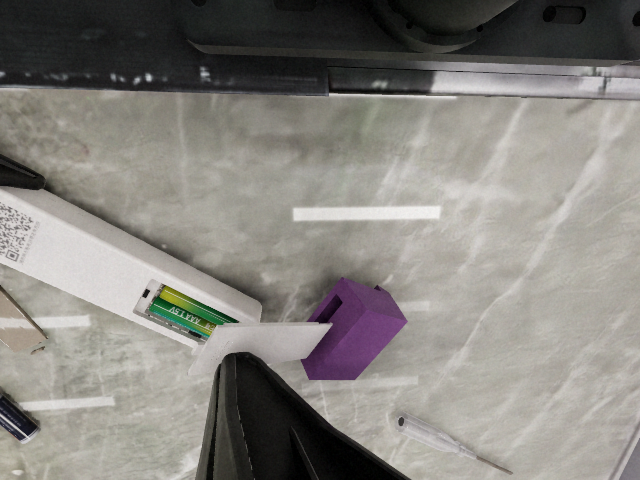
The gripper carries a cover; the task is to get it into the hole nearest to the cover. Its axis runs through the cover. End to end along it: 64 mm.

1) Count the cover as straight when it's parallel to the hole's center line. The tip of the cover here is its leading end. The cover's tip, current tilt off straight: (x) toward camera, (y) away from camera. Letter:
y
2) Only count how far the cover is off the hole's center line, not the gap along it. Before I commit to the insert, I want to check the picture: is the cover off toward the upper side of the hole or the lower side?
It's off toward the lower side in the picture.
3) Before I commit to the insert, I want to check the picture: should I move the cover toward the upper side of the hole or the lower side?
Move it toward the upper side in the picture.
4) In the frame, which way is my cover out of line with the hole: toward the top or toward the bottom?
bottom
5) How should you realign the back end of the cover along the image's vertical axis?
Tilt it up
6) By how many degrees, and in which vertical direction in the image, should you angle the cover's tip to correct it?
7° down
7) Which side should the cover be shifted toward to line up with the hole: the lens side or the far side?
the far side
